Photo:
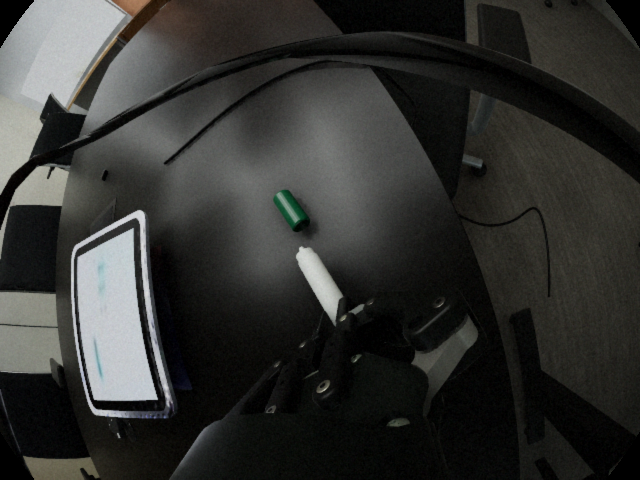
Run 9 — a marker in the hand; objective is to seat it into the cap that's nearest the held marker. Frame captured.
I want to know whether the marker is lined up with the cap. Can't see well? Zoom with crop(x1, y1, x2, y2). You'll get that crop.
crop(250, 190, 350, 290)
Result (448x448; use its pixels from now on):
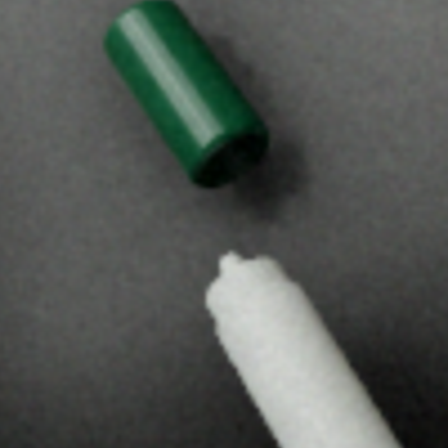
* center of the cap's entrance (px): x=233, y=160
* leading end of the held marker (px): x=226, y=256
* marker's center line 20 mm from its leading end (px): x=277, y=342
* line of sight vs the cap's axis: 64°
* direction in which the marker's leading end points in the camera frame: [-0.48, -0.74, 0.48]
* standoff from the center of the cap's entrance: 23 mm
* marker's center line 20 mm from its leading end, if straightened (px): x=285, y=343
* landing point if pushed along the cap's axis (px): x=164, y=164
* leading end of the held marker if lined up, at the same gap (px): x=294, y=246
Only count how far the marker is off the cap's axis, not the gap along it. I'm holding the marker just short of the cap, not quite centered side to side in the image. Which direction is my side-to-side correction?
Rightward.
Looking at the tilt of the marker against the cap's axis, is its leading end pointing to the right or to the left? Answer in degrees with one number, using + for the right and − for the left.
3
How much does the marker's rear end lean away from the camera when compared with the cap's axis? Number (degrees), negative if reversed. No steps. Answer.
-7
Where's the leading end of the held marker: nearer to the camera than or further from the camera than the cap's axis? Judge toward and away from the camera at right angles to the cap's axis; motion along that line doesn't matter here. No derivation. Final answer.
nearer
